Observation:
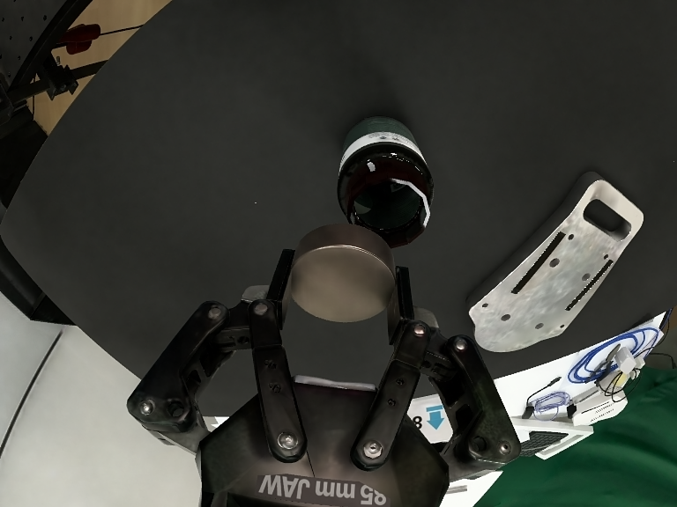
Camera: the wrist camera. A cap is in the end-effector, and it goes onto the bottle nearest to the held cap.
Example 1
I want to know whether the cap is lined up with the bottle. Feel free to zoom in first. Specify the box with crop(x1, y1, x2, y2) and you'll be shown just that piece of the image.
crop(210, 100, 480, 370)
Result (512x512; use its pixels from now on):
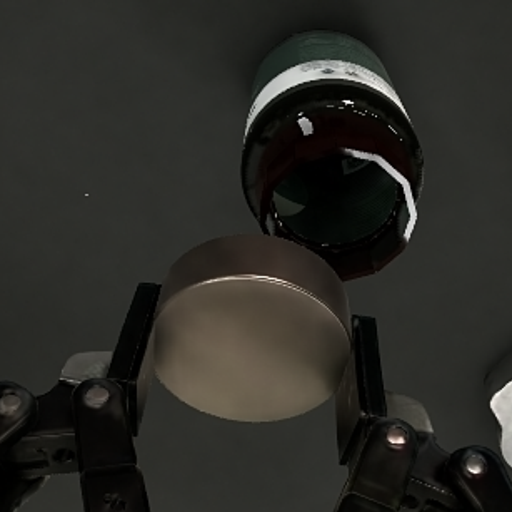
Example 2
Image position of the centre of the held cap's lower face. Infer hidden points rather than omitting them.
(252, 312)
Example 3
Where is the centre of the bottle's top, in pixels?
(338, 219)
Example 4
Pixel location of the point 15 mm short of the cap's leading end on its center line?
(249, 350)
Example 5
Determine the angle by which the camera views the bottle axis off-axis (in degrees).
32.2°
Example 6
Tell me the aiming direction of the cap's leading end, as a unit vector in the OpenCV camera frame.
[0.07, -0.64, 0.77]
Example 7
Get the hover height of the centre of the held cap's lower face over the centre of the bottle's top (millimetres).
26.3 mm
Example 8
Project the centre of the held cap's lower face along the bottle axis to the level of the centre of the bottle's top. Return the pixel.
(257, 258)
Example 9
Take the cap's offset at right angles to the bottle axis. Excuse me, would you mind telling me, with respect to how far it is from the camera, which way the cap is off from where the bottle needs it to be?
Too far from the camera
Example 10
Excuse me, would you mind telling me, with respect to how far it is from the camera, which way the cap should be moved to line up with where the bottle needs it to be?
Nearer the camera
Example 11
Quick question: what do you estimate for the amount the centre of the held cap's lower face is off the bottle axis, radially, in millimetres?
29.3 mm
